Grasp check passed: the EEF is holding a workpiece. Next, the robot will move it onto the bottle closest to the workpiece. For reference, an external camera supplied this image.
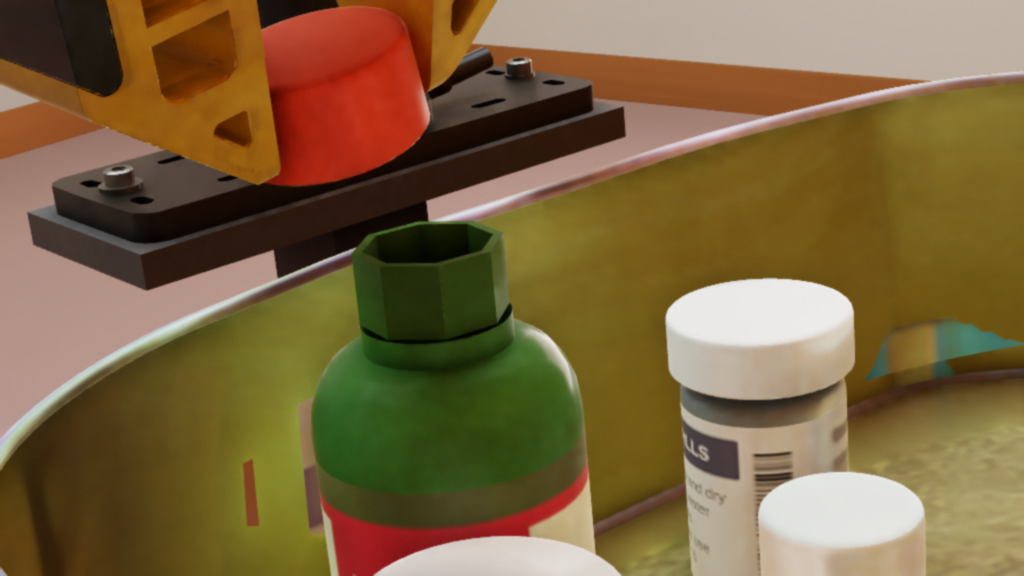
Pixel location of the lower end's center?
(336, 139)

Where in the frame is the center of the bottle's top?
(428, 242)

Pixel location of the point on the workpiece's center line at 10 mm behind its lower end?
(317, 76)

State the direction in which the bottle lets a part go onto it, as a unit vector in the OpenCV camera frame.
[0.09, 0.94, 0.33]

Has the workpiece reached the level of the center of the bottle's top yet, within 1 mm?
no

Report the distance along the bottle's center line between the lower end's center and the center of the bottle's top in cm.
1.67 cm

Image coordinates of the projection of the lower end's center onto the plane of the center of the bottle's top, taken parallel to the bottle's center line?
(351, 252)

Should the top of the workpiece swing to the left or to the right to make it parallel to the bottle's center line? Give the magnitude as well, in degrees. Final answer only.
right, 8.4°

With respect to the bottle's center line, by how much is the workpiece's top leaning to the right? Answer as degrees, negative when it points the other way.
-8.4

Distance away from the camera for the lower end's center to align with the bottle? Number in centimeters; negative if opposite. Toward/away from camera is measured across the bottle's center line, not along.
+0.05

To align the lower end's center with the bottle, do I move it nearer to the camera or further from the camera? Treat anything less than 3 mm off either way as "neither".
neither

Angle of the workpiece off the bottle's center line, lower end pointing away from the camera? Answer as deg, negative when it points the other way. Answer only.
+10.6

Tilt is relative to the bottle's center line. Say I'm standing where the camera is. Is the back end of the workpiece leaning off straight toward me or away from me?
Toward

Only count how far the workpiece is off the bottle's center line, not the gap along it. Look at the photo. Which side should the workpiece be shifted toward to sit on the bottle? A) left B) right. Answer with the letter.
B

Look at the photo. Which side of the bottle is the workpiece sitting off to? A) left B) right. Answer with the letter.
A
